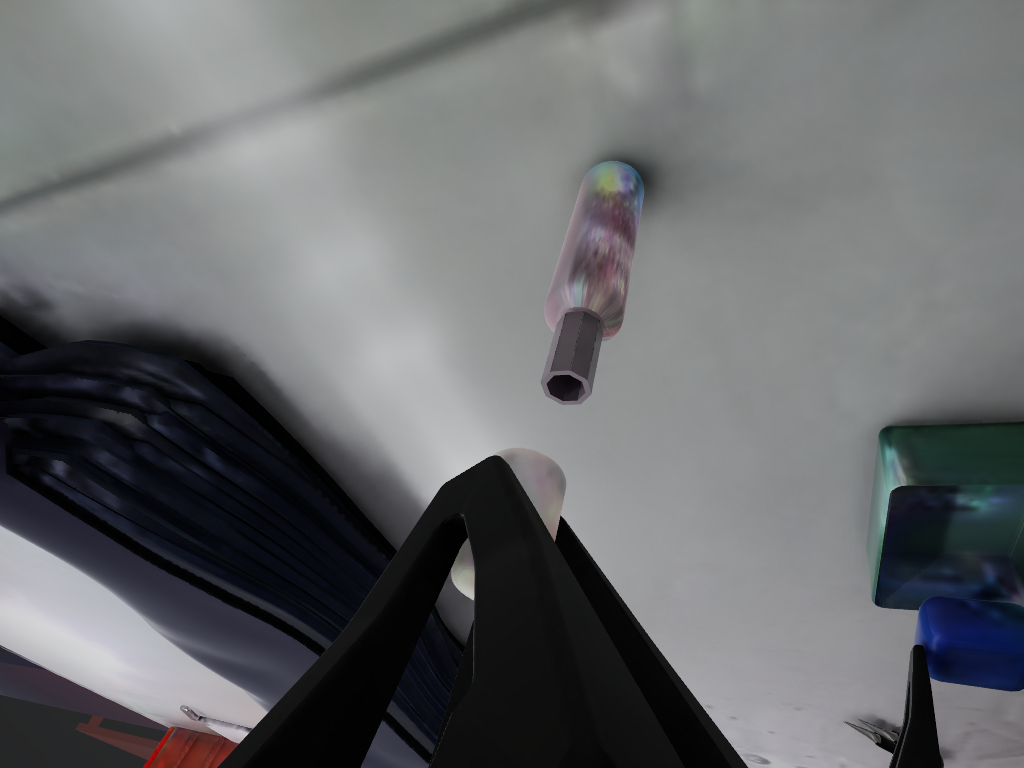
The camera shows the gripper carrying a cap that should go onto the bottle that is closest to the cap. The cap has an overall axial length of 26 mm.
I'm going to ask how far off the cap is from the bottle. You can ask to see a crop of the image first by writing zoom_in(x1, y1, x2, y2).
zoom_in(370, 300, 640, 570)
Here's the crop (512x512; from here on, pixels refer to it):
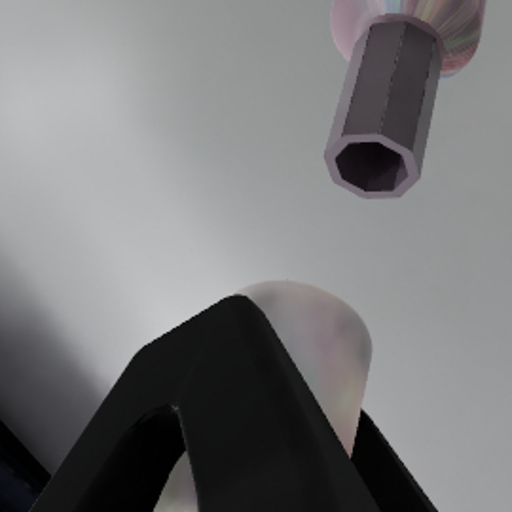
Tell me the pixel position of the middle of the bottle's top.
[371, 167]
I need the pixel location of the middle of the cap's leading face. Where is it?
[297, 327]
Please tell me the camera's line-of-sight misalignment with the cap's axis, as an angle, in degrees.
52.6
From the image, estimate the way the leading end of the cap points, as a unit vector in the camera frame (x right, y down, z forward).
[0.23, -0.67, 0.71]
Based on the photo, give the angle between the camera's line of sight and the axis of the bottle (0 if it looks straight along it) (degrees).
47.2
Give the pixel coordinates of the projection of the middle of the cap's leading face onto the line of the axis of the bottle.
[323, 370]
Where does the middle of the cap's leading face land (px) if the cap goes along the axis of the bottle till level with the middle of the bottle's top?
[350, 124]
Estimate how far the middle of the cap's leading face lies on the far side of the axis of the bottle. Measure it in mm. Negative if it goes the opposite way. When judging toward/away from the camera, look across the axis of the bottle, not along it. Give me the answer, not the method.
-6.9
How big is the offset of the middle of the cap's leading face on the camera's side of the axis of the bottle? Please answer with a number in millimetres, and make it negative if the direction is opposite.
+6.9
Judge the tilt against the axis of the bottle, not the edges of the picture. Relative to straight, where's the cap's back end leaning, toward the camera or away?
It's leaning toward the camera.
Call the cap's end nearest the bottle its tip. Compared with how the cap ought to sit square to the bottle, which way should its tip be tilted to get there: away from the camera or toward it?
Toward it
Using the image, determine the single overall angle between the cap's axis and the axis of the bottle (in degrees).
3.4
